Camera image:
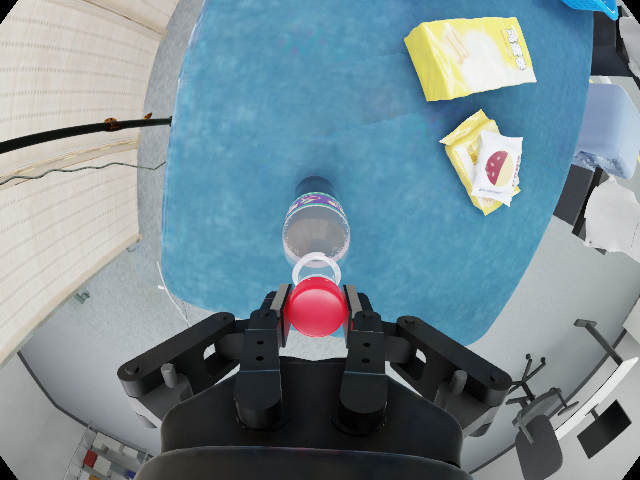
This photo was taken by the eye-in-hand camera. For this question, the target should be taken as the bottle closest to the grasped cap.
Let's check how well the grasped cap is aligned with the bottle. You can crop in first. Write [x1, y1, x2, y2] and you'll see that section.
[260, 260, 360, 360]
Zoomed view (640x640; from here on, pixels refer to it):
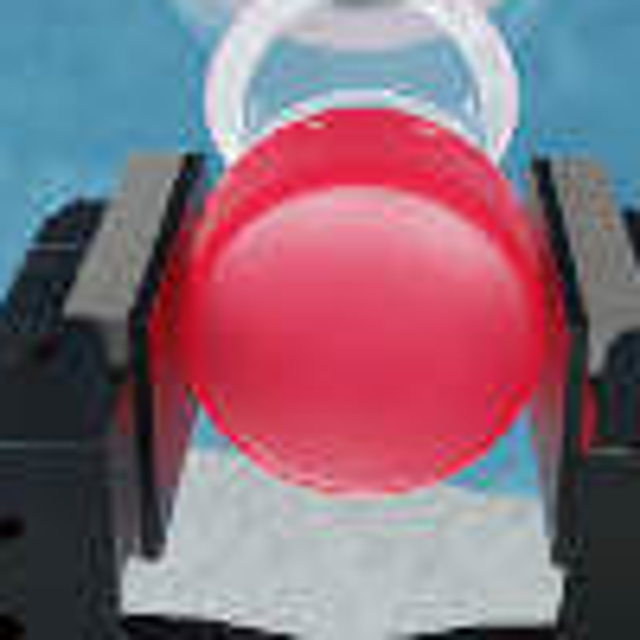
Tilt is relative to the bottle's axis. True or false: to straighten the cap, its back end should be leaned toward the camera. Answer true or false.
false
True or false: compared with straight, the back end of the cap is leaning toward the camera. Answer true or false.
true
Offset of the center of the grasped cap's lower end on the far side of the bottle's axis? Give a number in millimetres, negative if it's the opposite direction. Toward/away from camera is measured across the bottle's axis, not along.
-3.1
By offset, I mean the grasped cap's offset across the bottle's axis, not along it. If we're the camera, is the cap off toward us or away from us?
toward us
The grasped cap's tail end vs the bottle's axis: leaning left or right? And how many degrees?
Left, 0.4°
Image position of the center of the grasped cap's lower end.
(363, 270)
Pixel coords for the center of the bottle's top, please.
(363, 195)
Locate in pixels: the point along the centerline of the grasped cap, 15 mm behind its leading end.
(363, 334)
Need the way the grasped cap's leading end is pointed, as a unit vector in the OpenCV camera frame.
[-0.01, -0.12, 0.99]
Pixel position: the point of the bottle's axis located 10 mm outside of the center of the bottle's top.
(364, 257)
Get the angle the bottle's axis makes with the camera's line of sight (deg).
35.5°
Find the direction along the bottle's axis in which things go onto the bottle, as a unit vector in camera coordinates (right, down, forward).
[-0.02, -0.42, 0.91]
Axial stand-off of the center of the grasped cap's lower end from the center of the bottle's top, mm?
16.1 mm
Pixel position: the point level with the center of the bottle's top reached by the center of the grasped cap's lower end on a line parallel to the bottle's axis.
(363, 169)
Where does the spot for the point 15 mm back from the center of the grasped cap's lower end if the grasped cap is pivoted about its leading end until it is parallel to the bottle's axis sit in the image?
(364, 382)
